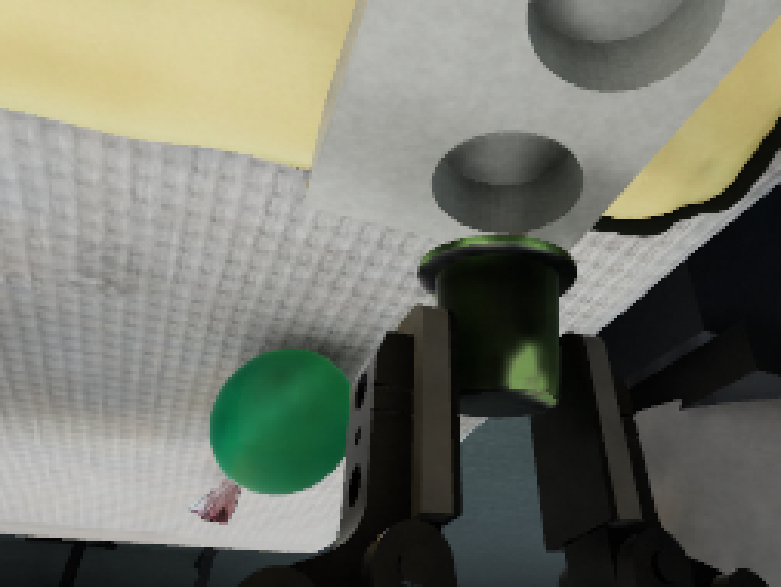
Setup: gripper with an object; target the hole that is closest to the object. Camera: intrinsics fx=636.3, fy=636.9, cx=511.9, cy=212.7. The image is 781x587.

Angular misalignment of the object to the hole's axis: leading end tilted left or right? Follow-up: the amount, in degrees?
Right, 1°

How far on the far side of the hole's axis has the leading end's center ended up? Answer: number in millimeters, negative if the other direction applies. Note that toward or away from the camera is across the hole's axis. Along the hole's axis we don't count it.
0

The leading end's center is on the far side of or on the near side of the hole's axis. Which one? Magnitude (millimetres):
0 mm

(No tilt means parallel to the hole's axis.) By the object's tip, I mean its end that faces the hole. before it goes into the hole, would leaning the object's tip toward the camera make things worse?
yes
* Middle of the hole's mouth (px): [508, 187]
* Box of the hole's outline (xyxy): [431, 131, 584, 233]
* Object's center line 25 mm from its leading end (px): [498, 387]
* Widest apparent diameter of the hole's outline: 152 px
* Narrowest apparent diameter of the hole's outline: 102 px
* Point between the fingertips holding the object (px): [495, 370]
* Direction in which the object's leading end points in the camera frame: [-0.02, -0.86, 0.51]
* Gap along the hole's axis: 24 mm
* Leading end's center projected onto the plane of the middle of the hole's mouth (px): [495, 187]
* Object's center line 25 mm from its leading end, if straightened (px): [501, 380]
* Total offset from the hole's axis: 3 mm
